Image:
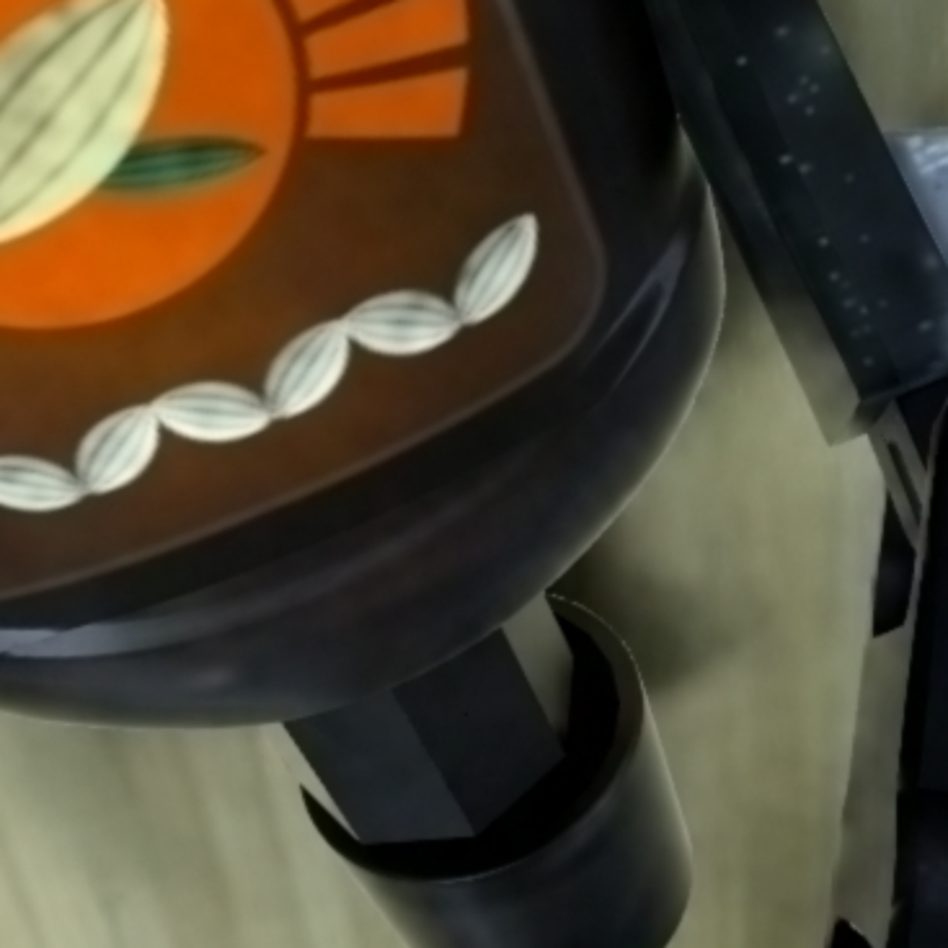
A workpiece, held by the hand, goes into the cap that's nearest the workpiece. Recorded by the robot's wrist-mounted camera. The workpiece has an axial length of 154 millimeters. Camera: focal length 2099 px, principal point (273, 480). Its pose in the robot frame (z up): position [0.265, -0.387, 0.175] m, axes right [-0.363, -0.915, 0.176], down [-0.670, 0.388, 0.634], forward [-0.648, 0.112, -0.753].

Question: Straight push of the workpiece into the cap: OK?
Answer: No. Tilt the workpiece's back end 2 degrees farther from the camera, pivoting on its leading end. Move the workpiece 2 mm right. Then push it straight in.
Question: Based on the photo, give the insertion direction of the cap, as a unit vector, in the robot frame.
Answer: [-1.00, 0.00, 0.00]
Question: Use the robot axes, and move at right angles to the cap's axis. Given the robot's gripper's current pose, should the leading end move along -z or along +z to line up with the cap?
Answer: -z
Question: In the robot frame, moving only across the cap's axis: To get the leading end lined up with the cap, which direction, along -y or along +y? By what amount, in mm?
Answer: -y, 2 mm
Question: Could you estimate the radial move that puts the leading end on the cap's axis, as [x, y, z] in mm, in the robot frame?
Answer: [0.0, -2.0, -0.6]
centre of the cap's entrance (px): (464, 725)
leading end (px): (433, 717)
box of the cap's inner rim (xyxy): [319, 604, 619, 860]
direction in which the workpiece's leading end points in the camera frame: [0.37, 0.63, 0.68]
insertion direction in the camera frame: [0.36, 0.67, 0.65]
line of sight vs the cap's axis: 41 degrees
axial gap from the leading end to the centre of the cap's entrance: 3 mm
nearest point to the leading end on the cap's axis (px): (453, 703)
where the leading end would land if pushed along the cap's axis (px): (445, 740)
